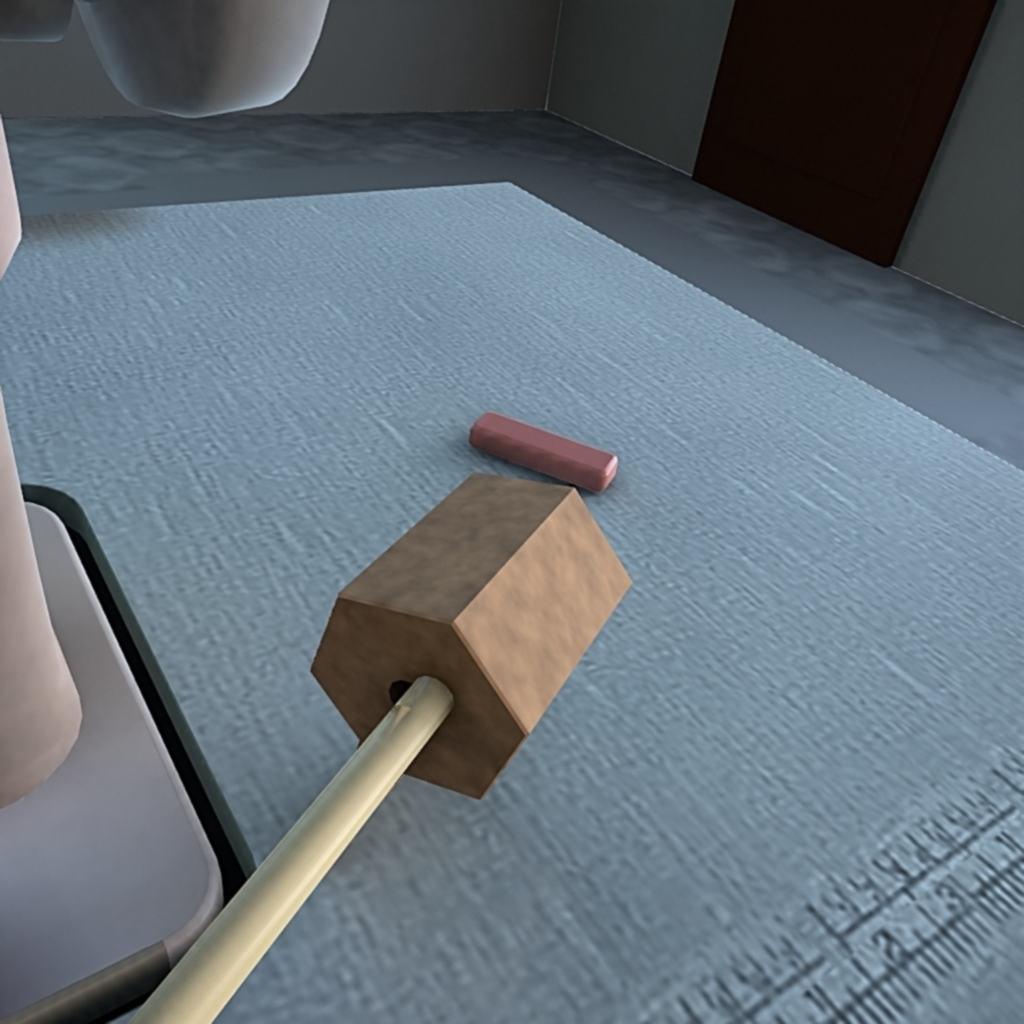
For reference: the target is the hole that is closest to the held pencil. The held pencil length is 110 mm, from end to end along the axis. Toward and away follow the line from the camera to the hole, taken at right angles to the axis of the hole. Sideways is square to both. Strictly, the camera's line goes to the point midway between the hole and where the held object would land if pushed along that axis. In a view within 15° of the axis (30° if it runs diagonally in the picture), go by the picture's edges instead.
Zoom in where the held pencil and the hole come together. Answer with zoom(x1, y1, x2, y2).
zoom(340, 610, 550, 820)
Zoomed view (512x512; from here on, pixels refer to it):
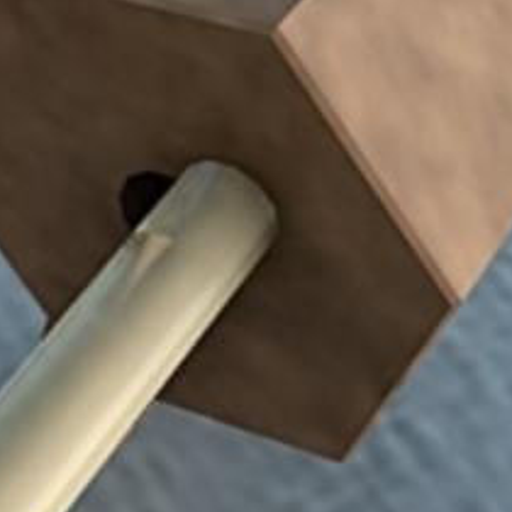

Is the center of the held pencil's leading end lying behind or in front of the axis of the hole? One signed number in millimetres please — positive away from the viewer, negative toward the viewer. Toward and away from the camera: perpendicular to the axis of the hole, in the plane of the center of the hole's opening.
-6

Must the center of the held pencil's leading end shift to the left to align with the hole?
yes

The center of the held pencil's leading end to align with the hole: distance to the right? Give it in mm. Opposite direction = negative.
-2

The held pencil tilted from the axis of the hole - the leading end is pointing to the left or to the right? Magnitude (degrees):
left, 1 degree
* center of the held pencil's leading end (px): (230, 205)
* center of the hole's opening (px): (172, 222)
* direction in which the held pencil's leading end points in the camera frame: [0.46, -0.50, 0.74]
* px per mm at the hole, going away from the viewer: 8.6

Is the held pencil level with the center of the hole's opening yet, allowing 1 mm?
yes
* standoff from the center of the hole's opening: 0 mm
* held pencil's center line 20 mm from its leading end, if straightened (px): (54, 413)
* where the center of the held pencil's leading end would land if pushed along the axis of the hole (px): (233, 201)
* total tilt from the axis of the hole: 2 degrees
